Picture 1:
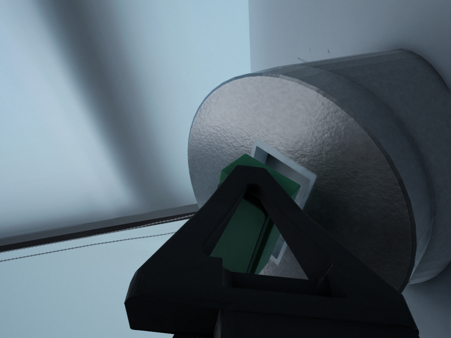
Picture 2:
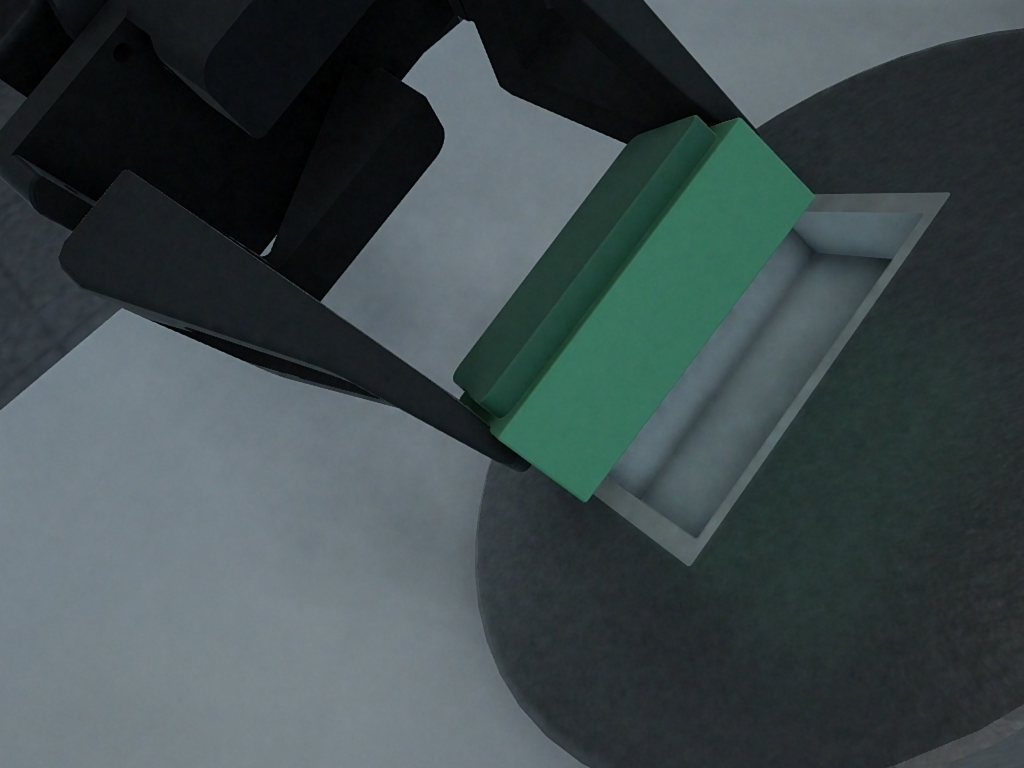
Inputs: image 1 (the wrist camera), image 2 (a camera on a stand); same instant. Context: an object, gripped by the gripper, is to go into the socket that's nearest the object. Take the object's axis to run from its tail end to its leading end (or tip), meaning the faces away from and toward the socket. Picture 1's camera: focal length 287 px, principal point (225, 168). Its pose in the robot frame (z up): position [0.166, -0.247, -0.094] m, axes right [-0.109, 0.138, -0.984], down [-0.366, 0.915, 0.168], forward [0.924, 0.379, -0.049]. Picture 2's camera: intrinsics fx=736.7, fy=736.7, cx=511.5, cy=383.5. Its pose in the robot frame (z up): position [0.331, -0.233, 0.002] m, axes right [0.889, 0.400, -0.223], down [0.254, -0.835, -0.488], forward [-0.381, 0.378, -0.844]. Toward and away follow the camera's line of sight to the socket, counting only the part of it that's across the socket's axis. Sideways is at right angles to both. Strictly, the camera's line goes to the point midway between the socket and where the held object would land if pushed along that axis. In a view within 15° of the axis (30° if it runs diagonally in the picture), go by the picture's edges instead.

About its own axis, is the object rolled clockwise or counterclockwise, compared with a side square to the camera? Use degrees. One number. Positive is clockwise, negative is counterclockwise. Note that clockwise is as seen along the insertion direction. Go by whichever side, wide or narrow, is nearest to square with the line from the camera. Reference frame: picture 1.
-18.6

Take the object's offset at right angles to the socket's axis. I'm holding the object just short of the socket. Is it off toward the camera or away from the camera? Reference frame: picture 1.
It's off toward the camera.

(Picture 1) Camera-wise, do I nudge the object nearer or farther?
farther

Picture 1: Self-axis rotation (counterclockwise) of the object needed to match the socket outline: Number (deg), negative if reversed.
1.4

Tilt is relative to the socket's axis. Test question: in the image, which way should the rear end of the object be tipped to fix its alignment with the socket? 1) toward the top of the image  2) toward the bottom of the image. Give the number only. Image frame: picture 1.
1

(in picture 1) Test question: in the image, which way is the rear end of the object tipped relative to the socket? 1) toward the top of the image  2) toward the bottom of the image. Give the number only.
2

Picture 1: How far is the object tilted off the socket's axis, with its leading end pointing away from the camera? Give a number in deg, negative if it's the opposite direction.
2.2

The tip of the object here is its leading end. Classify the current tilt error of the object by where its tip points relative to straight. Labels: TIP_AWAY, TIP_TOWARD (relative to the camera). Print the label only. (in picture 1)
TIP_AWAY
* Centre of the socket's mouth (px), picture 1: (267, 206)
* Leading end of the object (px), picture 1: (257, 212)
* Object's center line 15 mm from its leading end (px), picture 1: (241, 228)
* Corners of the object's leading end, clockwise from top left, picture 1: (245, 152), (301, 185), (268, 262), (226, 232)
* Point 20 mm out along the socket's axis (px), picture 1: (245, 222)
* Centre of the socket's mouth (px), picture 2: (742, 354)
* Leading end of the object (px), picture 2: (658, 338)
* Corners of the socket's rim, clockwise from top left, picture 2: (778, 211), (924, 213), (696, 539), (595, 469)
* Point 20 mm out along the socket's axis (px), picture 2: (676, 292)
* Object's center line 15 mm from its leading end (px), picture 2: (600, 288)
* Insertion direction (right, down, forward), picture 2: [0.72, 0.54, 0.43]
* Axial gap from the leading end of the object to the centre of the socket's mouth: 15.4 mm
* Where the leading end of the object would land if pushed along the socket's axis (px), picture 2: (709, 383)
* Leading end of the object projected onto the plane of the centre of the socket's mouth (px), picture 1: (274, 200)

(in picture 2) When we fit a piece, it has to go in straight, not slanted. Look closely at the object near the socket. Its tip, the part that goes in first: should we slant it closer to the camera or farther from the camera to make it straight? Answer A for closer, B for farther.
B
